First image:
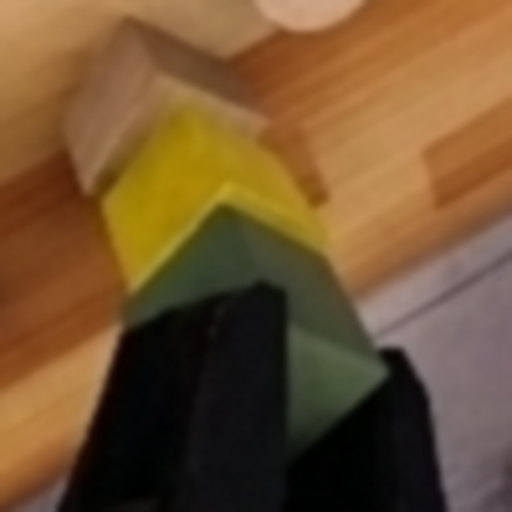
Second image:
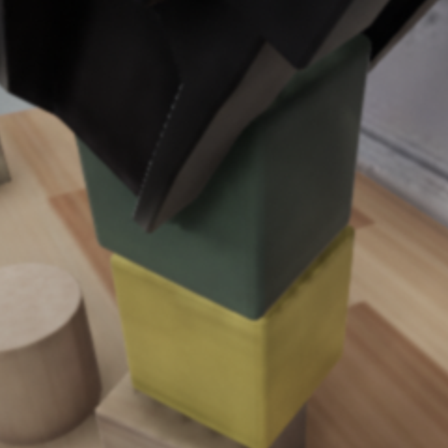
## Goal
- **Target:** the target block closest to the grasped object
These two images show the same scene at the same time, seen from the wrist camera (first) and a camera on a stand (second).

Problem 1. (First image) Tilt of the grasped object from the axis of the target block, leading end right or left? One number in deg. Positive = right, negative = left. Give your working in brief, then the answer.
Leading end at (225, 282)
10 mm back along its center line: (240, 324)
If it were straight, that would be at (245, 322)
The difference has a component of 5.0 px left
At about 6.11 px/mm, that's 5.0 / 6.11 = 0.8 mm
Its back end leans asin(0.8 / 10) = 5° that way, so its leading end points right
Answer: 5
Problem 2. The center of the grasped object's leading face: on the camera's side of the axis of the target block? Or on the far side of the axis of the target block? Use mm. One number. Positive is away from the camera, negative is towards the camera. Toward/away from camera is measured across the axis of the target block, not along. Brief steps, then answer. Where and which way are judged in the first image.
The first image: leading end at (225, 282), target block at (236, 269)
The second image: leading end at (227, 232), target block at (235, 239)
Let g be the gap along the axis, d the offset away from the first image's camera, and s the offset to the right in the first image
s ≈ -2.8 mm
In the first image it looks 1.0 mm out along the axis: 0.73 g + 0.68 d + 0.01 s = 1.0
In the second image it looks -1.2 mm across the axis (right is positive): 0.91 d - 0.41 s = -1.2
Solving: g = 3.8 mm, d = -2.6 mm
Answer: -2.6
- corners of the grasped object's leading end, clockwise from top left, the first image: (222, 196), (329, 255), (227, 354), (114, 310)
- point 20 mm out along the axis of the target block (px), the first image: (278, 349)
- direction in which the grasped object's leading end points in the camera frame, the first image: [-0.31, -0.58, 0.76]
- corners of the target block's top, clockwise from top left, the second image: (105, 255), (215, 179), (358, 224), (263, 322)
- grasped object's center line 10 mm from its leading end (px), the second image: (226, 173)
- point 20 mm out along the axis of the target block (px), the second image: (230, 116)
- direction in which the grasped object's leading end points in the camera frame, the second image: [-0.02, 0.75, 0.67]
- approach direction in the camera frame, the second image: [0.01, 0.80, 0.61]
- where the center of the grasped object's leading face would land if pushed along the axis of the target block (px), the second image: (228, 253)
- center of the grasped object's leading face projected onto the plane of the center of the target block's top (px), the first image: (218, 268)
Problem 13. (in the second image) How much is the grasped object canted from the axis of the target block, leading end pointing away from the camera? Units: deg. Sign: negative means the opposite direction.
5
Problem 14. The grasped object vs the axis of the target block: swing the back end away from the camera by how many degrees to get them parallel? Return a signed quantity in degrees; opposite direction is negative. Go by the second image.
5
